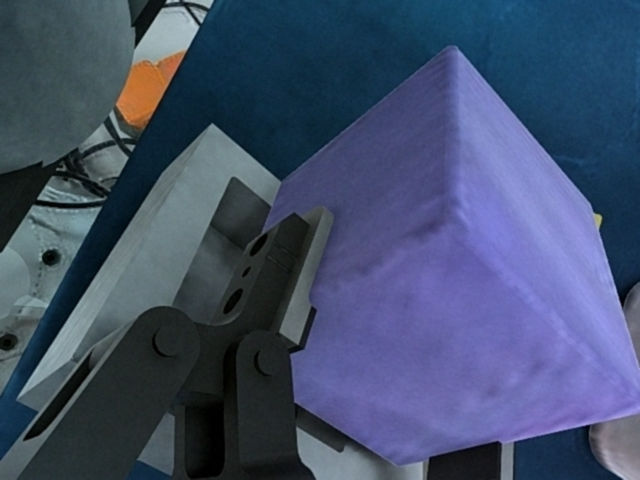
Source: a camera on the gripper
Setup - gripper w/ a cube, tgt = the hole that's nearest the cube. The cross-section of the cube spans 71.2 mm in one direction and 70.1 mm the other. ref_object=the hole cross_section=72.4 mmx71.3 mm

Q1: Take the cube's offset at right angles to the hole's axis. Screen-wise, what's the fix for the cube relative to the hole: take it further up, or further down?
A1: Take it further up on the screen.

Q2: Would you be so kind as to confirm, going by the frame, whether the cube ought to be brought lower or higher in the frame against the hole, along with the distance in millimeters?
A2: Higher, 10.6 mm

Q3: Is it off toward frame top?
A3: No

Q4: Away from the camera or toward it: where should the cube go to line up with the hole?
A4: Toward it

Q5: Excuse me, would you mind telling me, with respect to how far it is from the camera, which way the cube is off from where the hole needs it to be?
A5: Too far from the camera

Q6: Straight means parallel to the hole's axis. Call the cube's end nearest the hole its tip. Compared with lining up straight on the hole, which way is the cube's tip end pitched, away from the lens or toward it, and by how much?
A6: Away from the lens, 2.0°

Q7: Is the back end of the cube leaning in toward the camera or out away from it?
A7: toward
